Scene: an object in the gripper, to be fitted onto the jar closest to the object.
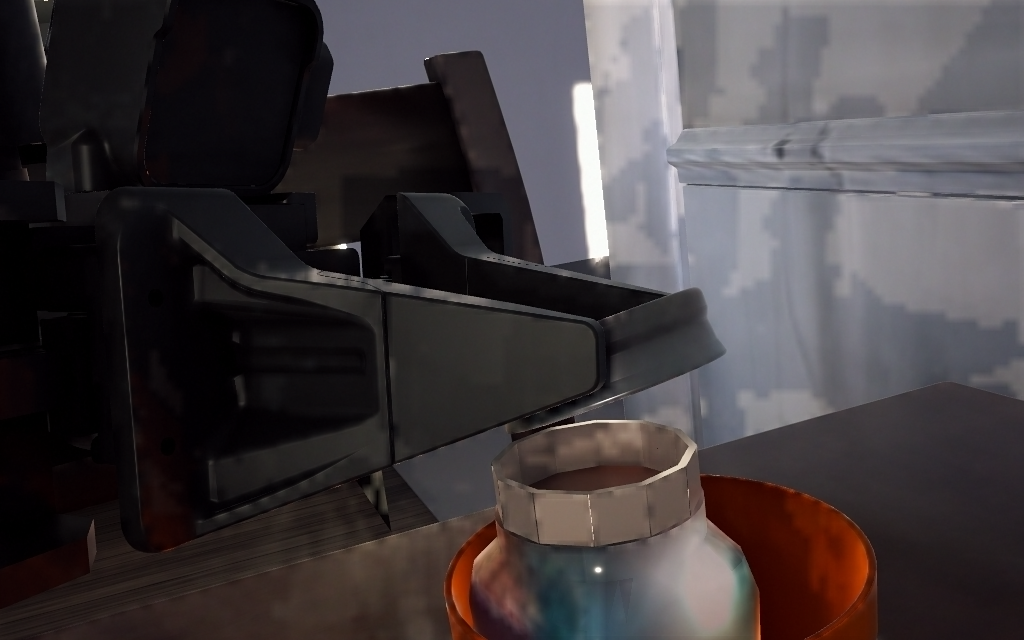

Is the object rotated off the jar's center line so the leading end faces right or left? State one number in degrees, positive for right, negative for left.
14
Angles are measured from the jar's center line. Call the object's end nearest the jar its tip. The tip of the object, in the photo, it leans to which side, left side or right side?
right
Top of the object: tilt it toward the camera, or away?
Toward
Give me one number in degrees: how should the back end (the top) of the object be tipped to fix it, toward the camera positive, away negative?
+14°
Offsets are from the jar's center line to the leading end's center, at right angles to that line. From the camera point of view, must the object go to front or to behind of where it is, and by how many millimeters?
To front, 7.9 mm
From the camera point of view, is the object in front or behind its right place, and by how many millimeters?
Behind, 7.9 mm
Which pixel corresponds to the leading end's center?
(616, 393)
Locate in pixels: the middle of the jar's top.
(592, 453)
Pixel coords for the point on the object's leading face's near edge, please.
(611, 402)
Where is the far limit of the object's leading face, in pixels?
(620, 385)
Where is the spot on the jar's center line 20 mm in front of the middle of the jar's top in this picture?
(579, 343)
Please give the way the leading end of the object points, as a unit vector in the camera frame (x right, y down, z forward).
[0.35, 0.93, -0.05]
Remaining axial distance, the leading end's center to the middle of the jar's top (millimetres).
8.1 mm
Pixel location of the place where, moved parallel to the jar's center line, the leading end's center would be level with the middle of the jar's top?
(620, 435)
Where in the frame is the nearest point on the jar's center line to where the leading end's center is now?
(587, 409)
